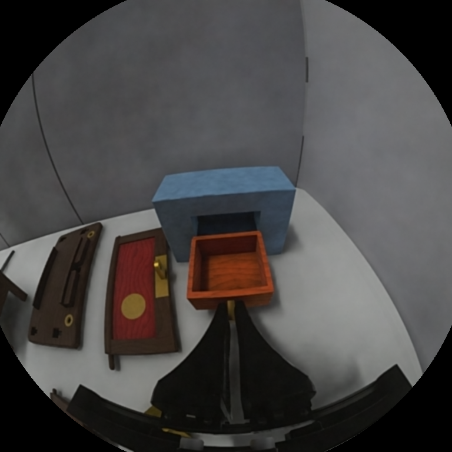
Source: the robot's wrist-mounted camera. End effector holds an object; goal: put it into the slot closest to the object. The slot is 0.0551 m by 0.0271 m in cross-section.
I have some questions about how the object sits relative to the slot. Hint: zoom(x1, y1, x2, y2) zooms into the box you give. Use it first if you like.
zoom(150, 180, 310, 340)
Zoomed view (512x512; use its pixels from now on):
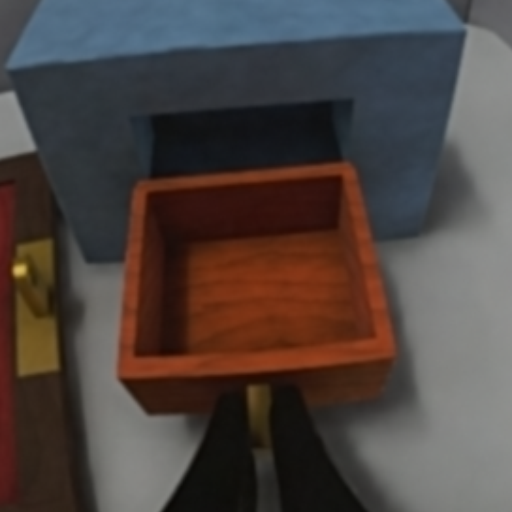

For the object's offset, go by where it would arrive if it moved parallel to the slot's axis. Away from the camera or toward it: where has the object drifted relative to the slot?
Away from it

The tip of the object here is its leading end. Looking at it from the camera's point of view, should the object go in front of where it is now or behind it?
front

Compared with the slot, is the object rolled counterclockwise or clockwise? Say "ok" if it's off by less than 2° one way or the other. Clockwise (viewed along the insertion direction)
ok
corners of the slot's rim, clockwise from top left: (128, 116), (354, 98), (347, 176), (148, 192)
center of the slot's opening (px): (244, 148)
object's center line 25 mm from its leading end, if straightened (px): (253, 282)

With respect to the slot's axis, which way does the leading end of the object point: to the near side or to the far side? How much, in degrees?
3.4° to the near side

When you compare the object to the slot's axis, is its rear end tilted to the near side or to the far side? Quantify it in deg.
3.4° to the far side
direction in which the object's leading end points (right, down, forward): [-0.05, -0.71, 0.70]

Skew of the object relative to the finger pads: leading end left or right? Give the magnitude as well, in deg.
0.1° left

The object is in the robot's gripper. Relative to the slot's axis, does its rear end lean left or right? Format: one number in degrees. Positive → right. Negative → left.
-0.6
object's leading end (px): (247, 202)
